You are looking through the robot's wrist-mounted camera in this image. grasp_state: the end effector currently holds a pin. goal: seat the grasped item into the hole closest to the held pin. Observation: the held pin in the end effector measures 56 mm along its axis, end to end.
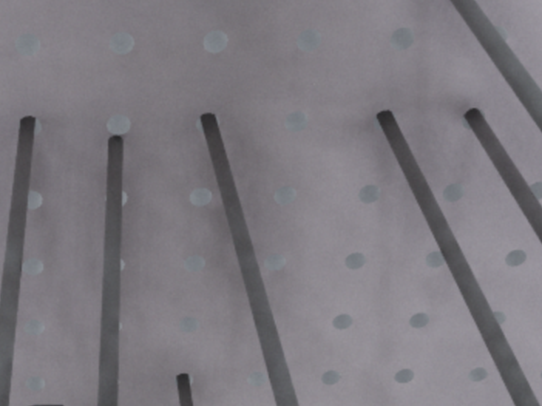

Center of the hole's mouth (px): (118, 124)
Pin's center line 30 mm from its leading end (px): (110, 315)
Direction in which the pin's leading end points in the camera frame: [0.04, -0.63, 0.77]
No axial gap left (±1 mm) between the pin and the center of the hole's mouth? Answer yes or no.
Yes
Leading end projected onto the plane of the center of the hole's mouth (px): (115, 137)
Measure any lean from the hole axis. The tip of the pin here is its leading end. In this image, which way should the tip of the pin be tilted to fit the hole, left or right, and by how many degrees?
Left, 3 degrees
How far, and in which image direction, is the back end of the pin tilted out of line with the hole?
3° to the left
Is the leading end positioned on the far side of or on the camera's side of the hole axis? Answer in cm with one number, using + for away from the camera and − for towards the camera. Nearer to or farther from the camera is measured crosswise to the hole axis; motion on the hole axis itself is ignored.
0.16
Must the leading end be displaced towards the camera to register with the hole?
Yes
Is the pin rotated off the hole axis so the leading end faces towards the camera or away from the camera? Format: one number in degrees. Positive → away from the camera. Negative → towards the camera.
-1
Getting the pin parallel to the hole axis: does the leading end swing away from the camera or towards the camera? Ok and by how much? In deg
Away, 1 degree
